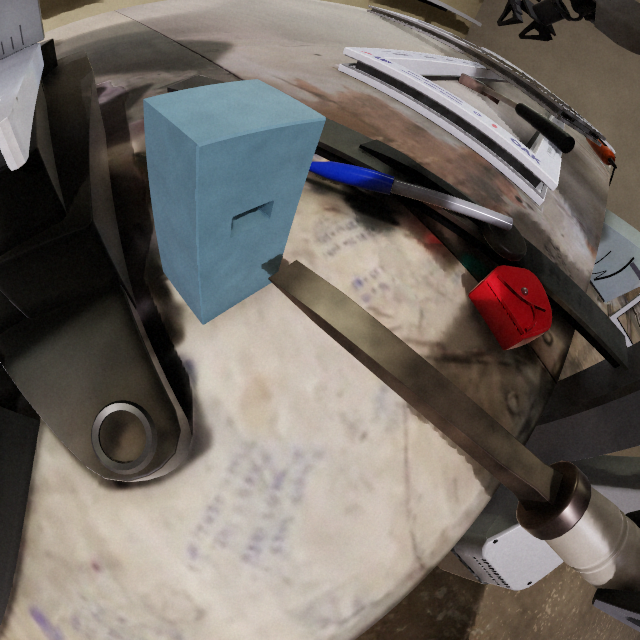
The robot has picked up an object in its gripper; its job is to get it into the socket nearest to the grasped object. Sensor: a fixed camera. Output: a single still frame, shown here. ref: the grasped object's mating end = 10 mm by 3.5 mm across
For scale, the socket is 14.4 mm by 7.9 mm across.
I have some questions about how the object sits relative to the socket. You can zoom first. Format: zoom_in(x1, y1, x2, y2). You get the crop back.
zoom_in(150, 180, 360, 390)
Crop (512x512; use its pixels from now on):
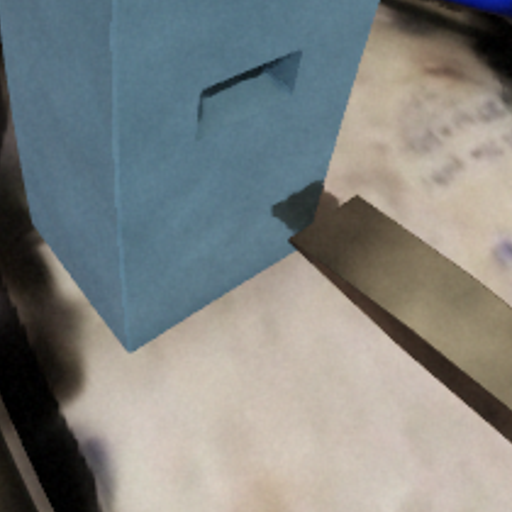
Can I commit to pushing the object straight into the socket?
No. Swing the object's back end 6° left and 4° away from the camera, pivoting on its leading end. Shift the object 3.8 mm right. Then slide it straight in.
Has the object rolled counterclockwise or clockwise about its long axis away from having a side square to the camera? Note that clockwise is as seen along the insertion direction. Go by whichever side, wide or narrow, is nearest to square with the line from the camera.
Clockwise
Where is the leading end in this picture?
(323, 217)
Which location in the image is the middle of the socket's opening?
(249, 93)
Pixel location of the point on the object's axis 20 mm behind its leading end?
(468, 337)
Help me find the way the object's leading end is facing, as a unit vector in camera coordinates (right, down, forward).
[-0.73, -0.63, 0.26]
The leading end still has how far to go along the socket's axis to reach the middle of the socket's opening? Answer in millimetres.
18.0 mm
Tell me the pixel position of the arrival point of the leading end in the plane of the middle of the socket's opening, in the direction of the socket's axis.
(222, 114)
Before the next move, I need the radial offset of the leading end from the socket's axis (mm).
3.9 mm
